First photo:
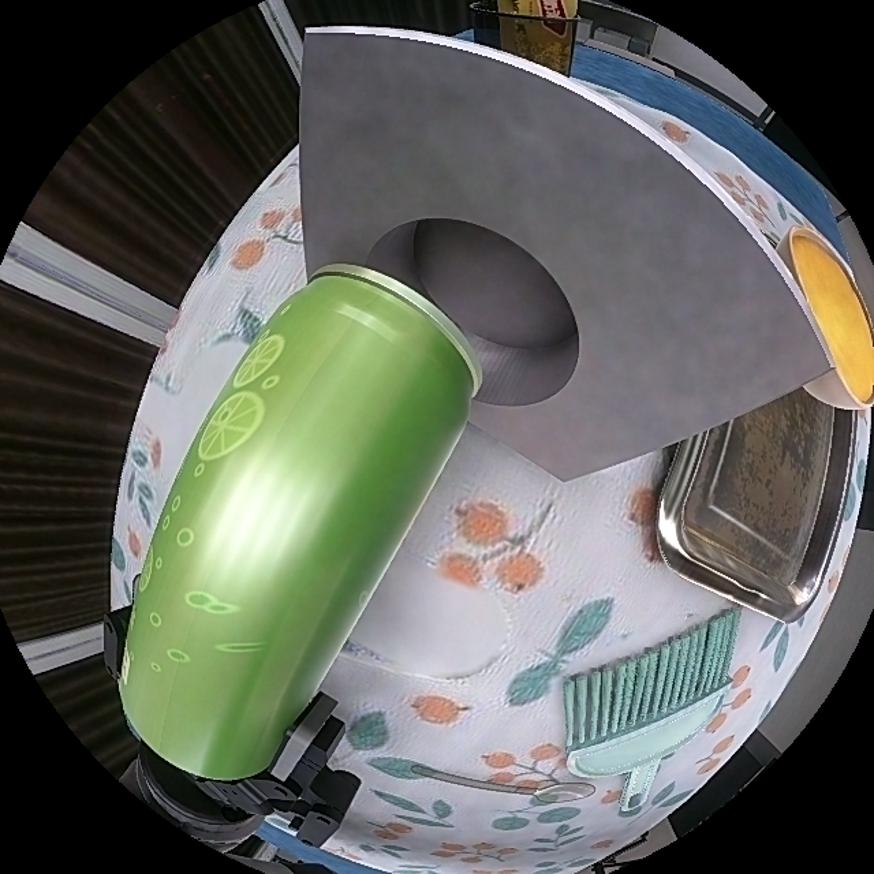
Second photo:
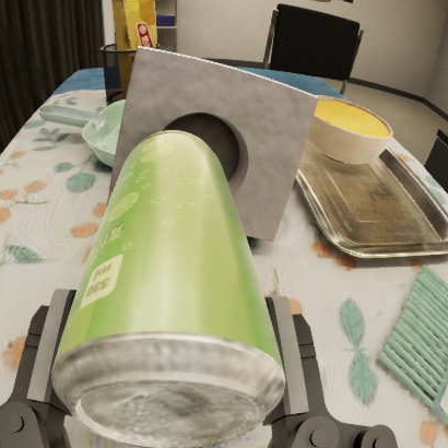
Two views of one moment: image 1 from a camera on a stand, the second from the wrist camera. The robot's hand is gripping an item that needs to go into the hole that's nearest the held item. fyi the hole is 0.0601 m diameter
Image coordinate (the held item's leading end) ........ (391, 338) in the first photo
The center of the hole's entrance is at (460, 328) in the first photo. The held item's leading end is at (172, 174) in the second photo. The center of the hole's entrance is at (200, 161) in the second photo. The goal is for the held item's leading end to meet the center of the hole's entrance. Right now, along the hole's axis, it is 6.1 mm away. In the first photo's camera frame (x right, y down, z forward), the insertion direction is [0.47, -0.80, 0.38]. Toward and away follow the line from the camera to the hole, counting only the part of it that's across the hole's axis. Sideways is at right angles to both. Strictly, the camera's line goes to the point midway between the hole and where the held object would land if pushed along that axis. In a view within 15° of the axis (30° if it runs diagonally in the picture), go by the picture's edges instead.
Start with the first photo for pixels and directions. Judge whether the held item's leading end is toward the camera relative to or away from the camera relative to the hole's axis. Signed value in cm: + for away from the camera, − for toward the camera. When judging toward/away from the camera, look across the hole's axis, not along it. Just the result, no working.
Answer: 1.37

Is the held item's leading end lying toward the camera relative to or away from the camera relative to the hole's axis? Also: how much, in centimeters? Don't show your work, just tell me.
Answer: away, 1.37 cm

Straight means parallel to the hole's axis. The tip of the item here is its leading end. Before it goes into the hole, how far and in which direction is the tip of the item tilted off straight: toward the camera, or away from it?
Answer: 10° toward the camera

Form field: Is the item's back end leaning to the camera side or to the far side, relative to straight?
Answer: The back end leans 10° to the far side.

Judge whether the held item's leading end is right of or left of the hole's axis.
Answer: left
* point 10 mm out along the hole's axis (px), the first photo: (442, 354)
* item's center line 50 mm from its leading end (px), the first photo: (290, 497)
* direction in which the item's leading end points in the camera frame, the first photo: [0.49, -0.85, 0.20]
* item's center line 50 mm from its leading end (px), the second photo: (170, 217)
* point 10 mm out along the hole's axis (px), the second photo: (202, 164)
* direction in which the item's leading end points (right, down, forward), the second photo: [0.03, -0.57, 0.82]
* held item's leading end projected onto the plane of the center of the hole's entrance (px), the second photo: (172, 172)
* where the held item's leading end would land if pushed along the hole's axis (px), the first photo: (403, 324)

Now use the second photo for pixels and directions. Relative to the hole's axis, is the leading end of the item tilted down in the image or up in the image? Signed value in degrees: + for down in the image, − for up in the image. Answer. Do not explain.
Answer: -10

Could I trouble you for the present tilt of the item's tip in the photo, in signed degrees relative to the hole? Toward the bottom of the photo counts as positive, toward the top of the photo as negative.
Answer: -10°
